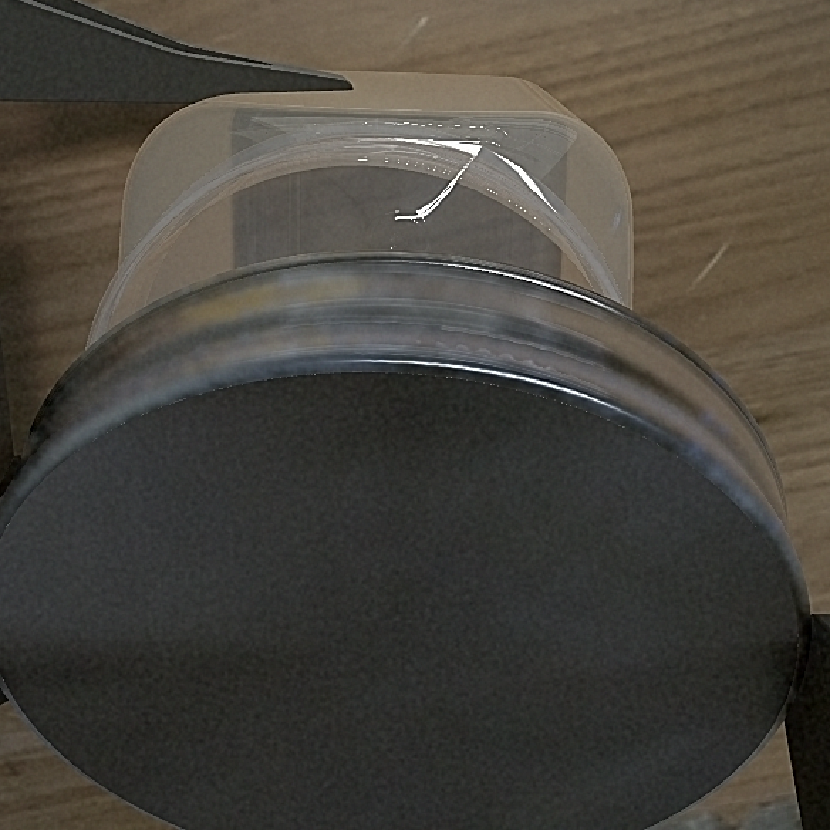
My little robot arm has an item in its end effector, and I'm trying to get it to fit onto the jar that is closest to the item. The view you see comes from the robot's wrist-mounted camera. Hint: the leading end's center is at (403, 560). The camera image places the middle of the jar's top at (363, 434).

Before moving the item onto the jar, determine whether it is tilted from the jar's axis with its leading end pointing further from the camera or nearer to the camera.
Nearer

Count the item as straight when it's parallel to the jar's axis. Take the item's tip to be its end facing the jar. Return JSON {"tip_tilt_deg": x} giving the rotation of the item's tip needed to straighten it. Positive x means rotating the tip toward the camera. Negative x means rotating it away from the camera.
{"tip_tilt_deg": -20}

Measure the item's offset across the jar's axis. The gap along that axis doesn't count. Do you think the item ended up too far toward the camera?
No

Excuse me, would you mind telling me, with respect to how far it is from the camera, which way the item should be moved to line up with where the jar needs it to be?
Nearer the camera
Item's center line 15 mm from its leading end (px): (393, 675)
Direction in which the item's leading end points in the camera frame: [0.02, -0.57, 0.82]
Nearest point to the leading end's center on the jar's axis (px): (346, 531)
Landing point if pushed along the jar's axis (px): (410, 459)
